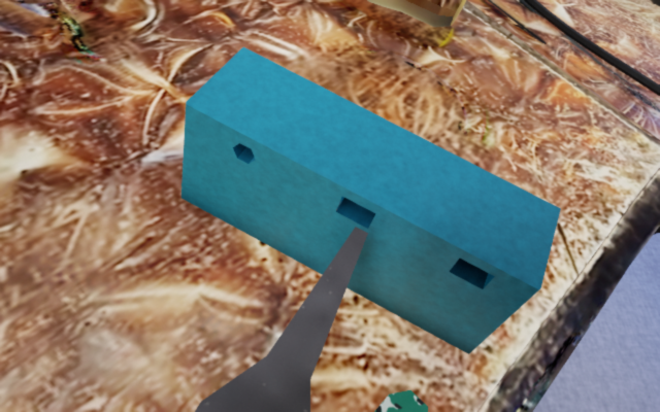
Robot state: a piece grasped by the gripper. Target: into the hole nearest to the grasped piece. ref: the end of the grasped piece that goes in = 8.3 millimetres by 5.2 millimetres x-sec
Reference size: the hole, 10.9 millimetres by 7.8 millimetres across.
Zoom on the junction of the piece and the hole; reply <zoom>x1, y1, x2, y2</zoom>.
<zoom>330, 180, 440, 290</zoom>
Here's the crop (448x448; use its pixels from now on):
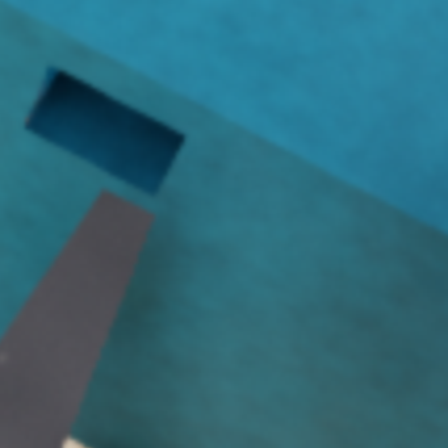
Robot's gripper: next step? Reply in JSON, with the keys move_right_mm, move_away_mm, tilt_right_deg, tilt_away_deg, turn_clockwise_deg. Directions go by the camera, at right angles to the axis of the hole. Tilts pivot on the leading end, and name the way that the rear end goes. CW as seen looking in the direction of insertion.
{"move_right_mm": -4.2, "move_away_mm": 0.4, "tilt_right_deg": -1, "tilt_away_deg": 6, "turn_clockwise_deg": 1}
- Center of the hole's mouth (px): (103, 131)
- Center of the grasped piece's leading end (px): (118, 225)
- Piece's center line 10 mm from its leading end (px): (67, 321)
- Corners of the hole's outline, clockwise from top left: (49, 64), (186, 136), (155, 197), (23, 127)
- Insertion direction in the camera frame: [0.42, -0.66, 0.62]
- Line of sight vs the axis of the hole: 51°
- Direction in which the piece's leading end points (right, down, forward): [0.37, -0.61, 0.70]
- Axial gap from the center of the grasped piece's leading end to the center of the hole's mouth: 7.0 mm
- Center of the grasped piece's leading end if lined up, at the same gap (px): (64, 198)
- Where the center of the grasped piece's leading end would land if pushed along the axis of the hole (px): (155, 157)
